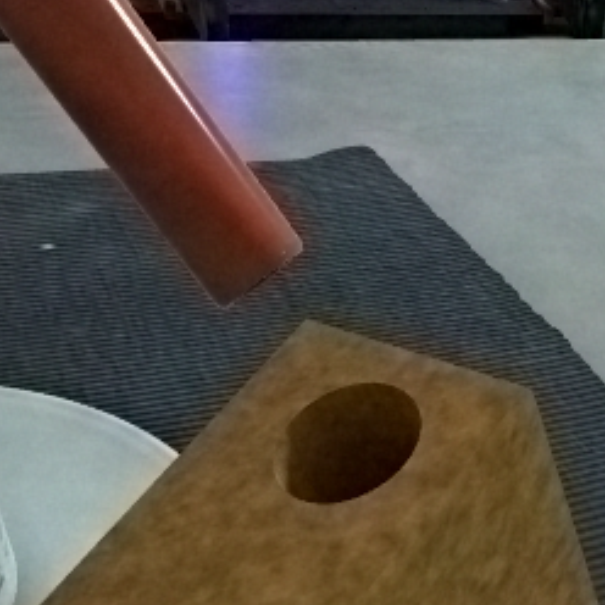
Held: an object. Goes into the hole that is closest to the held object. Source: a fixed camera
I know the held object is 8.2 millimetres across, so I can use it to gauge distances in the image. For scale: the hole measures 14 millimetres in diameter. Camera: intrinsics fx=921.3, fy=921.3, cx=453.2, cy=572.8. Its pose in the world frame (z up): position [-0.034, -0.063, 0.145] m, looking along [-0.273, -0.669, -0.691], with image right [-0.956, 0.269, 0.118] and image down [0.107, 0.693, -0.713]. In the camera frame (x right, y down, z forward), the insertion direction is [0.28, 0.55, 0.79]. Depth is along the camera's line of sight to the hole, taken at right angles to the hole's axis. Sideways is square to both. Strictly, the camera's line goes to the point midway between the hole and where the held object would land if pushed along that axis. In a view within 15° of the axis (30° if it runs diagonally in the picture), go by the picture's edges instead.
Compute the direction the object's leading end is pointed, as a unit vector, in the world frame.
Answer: [-0.56, 0.46, -0.69]
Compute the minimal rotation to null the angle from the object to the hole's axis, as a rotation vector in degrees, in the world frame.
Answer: [-28, -12, 14]
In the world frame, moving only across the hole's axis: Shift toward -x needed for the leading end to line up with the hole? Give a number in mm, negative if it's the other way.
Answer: -0.1
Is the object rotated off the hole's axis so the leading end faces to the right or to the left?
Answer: right
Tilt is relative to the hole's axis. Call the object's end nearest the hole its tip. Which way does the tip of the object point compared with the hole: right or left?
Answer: Right
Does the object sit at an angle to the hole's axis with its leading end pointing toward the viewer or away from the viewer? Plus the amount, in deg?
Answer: toward, 33°
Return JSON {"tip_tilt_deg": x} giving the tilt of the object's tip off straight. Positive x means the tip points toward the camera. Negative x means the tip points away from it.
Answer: {"tip_tilt_deg": 33}
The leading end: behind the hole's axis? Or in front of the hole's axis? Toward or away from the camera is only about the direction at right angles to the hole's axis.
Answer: behind
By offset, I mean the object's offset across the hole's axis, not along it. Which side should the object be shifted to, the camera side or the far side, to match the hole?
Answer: The camera side, 3.0 mm.
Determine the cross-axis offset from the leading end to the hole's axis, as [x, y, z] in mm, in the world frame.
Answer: [0.1, 3.0, -0.3]
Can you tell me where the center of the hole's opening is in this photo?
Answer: (346, 440)
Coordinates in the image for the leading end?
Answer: (263, 279)
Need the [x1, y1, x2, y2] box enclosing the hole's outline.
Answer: [273, 382, 421, 503]
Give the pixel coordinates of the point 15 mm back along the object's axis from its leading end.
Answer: (130, 101)
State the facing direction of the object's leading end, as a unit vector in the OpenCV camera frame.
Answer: [0.57, 0.75, 0.32]
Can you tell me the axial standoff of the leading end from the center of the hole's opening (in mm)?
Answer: 15.8 mm
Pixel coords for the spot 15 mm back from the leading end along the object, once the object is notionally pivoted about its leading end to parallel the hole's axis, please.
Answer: (159, 94)
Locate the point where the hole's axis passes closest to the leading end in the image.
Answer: (267, 302)
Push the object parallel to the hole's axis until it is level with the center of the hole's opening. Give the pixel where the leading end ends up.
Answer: (341, 418)
